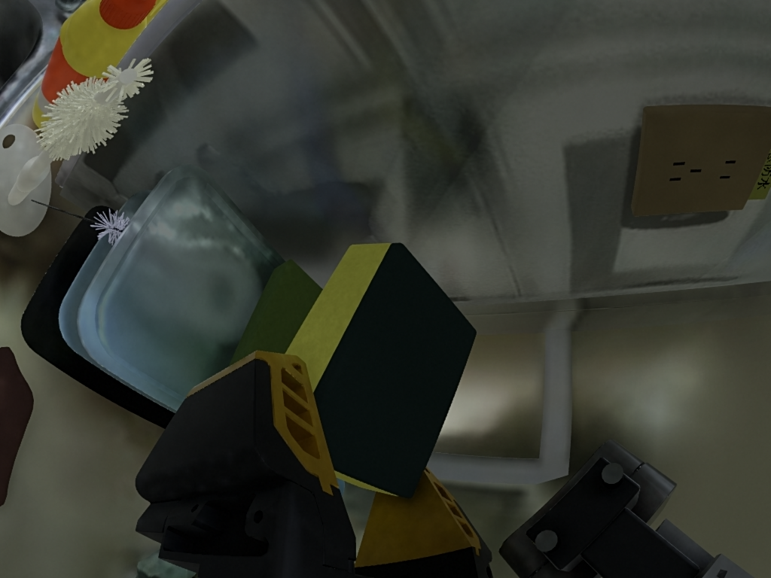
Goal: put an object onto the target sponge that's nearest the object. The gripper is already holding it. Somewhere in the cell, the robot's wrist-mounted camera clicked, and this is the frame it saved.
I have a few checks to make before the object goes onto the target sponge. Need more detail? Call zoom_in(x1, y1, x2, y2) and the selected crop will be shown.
zoom_in(130, 120, 580, 570)
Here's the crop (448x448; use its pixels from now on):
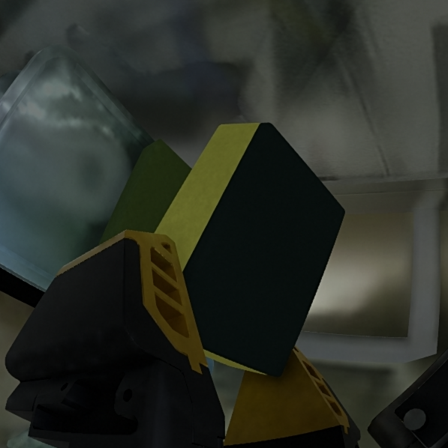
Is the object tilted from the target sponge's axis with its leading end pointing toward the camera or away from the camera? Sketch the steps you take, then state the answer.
If it were straight, the object would be seen about 58° from end-on
It's seen about 44° from end-on
Its back end leans 58 - 44 = 14° toward the camera, so its leading end points away from the camera
So: Away
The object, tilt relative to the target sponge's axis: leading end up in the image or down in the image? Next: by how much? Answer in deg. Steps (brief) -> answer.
Leading end at [230, 249]
20 mm back along its center line: [262, 250]
If it were straight, that would be at [268, 251]
The difference has a component of 0.2 px up in the image
At about 2.25 px/mm, that's 0.2 / 2.25 = 0.1 mm
Its back end leans asin(0.1 / 20) = 0° that way
So: 0°
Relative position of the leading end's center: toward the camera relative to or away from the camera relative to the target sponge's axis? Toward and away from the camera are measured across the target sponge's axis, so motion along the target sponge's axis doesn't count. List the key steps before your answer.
Leading end at [230, 249], target sponge at [170, 244]
Gap along the axis ≈ 48.6 mm
Pushed straight on, it lands at [157, 243]
Its miss has a component of 13.2 px toward the camera
Scale that way ≈ 1.2 px/mm
Offset = 13.2 / 1.2 = 11.0 mm
So: Toward
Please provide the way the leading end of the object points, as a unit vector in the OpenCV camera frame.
[-0.74, 0.13, 0.66]
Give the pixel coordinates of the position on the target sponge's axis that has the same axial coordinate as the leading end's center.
[242, 249]
